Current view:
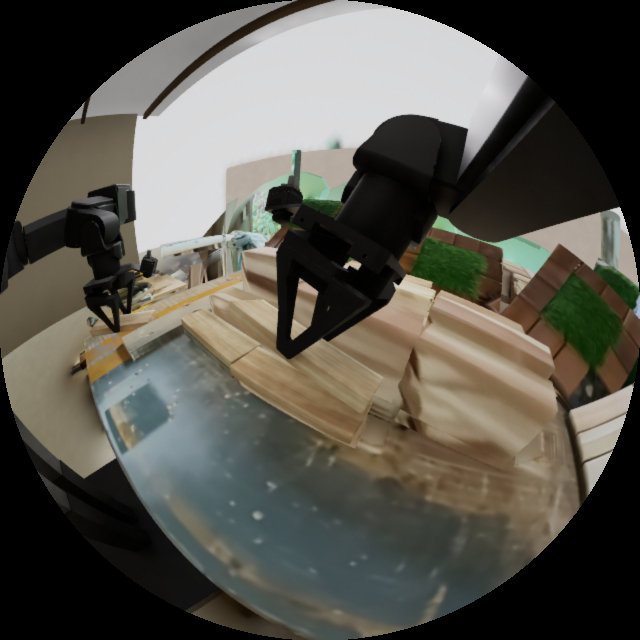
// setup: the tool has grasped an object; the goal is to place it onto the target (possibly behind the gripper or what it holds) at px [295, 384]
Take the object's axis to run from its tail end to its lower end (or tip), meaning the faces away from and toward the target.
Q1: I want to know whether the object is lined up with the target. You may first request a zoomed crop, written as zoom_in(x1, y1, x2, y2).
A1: zoom_in(160, 240, 440, 520)
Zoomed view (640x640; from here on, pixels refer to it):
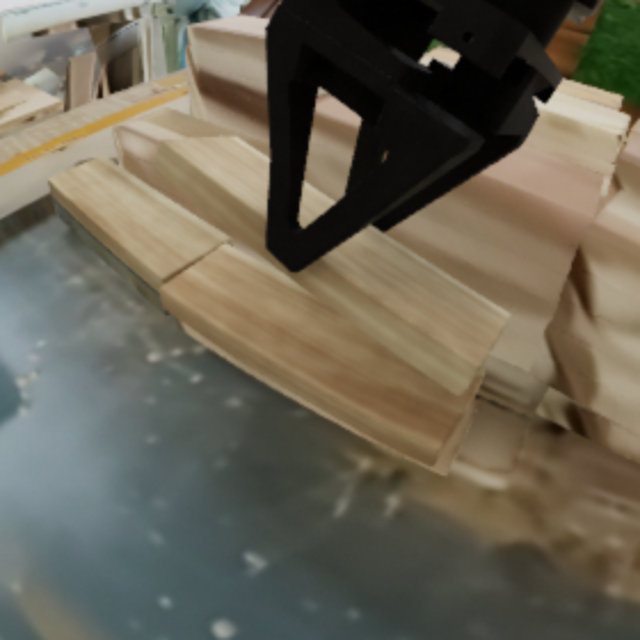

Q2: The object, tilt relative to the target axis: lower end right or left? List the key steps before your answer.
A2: Lower end at (315, 255)
10 mm back along its center line: (324, 234)
If it were straight, that would be at (315, 234)
The difference has a component of 9.4 px right
At about 2.68 px/mm, that's 9.4 / 2.68 = 3.5 mm
Its tail end leans asin(3.5 / 10) = 20° that way, so its lower end points left
Answer: Left

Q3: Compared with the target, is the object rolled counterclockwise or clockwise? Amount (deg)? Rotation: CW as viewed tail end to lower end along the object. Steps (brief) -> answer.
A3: Across its lower end, its midline runs from (191, 164) to (479, 367)
Matched to the target, that would run from (189, 164) to (480, 365)
So it's rolled about 1° clockwise
Answer: Clockwise, 1°

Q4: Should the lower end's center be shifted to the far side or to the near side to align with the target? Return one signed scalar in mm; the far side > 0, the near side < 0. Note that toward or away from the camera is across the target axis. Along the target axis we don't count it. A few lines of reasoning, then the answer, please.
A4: Lower end at (315, 255), target at (309, 330)
Gap along the axis ≈ 41.4 mm
Pushed straight on, it lands at (314, 329)
Its miss has a component of 0.5 px to the far side
Scale that way ≈ 1.66 px/mm
Offset = 0.5 / 1.66 = 0.3 mm
Answer: -0.3

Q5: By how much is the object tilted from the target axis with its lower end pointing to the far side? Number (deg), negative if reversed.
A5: -9

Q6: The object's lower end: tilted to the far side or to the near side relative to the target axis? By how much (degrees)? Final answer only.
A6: Near side, 9°
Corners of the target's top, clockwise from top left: (156, 288), (225, 241), (488, 366), (439, 452)
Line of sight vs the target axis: 43°
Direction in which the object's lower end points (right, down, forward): [-0.40, 0.87, 0.30]
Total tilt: 22°
